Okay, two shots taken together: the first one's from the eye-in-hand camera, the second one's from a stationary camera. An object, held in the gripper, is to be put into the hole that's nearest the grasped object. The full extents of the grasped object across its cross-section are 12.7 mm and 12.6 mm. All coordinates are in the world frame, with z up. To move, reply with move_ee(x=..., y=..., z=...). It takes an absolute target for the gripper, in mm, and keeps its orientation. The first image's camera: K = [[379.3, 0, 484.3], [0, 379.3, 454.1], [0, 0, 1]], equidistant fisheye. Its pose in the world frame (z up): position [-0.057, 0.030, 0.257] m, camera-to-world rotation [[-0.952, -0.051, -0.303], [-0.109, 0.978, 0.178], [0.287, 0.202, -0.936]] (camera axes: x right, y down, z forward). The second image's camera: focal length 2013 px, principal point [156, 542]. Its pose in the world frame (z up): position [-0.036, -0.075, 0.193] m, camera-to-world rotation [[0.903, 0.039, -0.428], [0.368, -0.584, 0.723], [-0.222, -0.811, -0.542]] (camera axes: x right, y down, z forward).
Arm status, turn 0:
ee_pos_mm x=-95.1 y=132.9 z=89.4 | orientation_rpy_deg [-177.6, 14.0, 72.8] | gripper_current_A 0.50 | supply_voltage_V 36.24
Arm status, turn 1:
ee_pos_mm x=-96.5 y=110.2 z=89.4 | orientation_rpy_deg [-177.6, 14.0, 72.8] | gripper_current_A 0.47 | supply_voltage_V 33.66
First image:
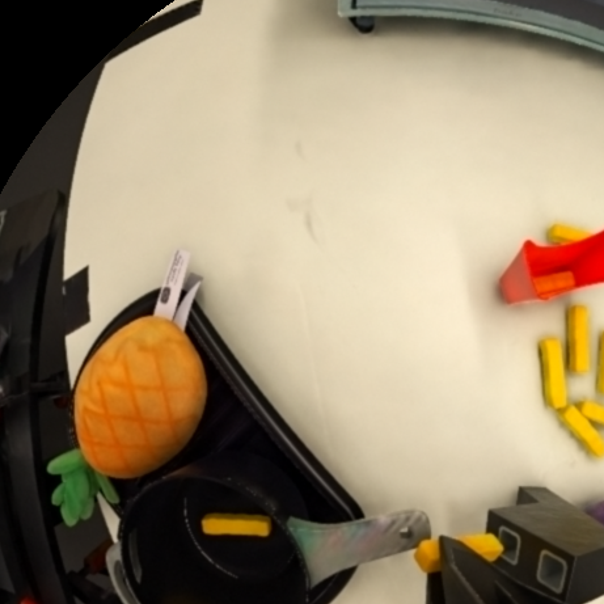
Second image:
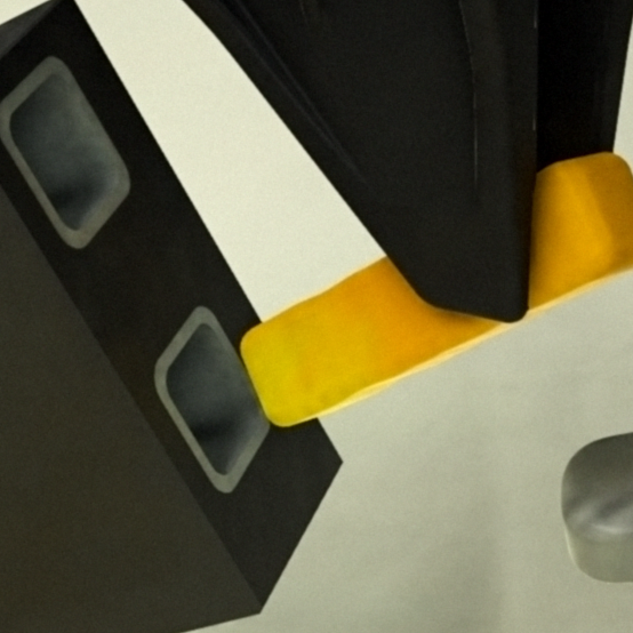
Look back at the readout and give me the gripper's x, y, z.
x=-96.5 y=110.2 z=89.4

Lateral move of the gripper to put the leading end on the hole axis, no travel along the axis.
move_ee(x=-96.5, y=110.7, z=89.3)

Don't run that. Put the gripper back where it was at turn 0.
move_ee(x=-95.1, y=132.9, z=89.4)
